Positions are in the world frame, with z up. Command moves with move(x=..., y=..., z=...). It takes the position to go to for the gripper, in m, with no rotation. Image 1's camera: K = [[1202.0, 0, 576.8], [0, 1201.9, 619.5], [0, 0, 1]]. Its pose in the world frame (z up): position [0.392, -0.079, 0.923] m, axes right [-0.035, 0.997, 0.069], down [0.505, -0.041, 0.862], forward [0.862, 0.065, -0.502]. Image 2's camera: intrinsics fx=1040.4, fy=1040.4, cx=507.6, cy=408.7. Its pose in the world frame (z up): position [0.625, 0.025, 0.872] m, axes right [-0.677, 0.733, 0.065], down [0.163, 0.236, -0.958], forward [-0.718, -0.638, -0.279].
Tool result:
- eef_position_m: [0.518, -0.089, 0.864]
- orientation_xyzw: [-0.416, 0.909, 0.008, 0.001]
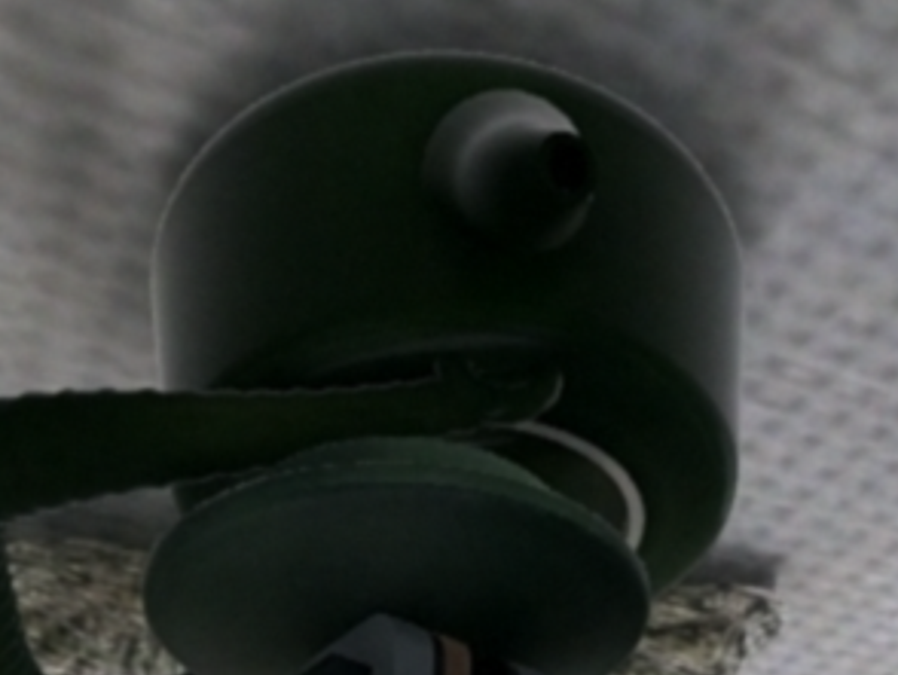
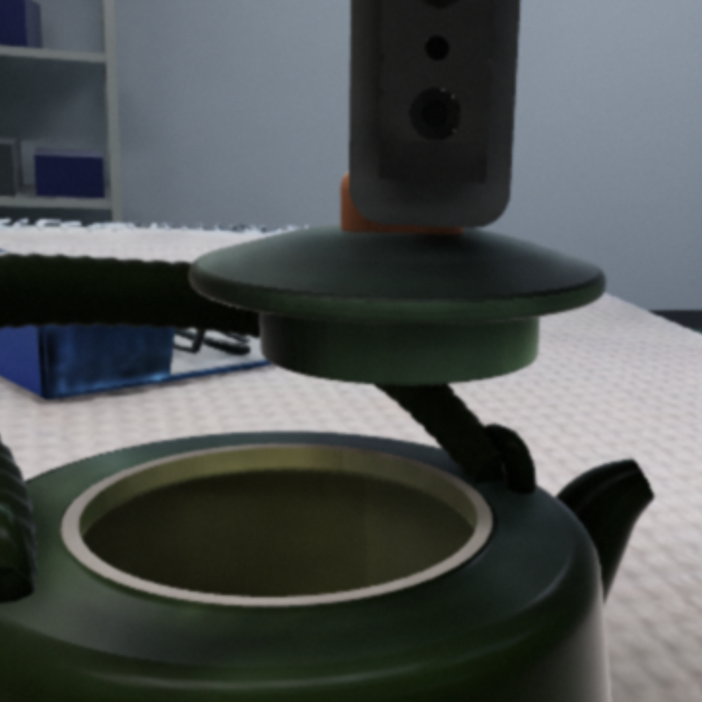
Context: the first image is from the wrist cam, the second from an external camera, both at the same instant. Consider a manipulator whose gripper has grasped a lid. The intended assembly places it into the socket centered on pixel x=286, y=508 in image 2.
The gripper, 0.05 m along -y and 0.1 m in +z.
move(x=0.518, y=-0.139, z=0.964)
